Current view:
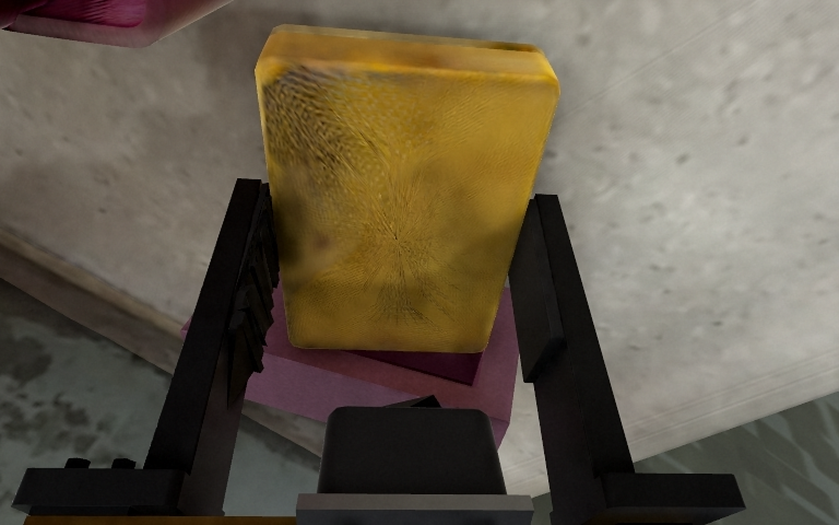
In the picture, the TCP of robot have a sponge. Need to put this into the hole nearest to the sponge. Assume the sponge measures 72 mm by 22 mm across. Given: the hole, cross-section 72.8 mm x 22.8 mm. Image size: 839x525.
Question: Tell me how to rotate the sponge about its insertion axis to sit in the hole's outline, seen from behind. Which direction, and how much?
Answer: Clockwise, 16 degrees

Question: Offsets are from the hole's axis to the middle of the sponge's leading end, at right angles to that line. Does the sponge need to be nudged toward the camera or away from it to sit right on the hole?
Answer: Toward it
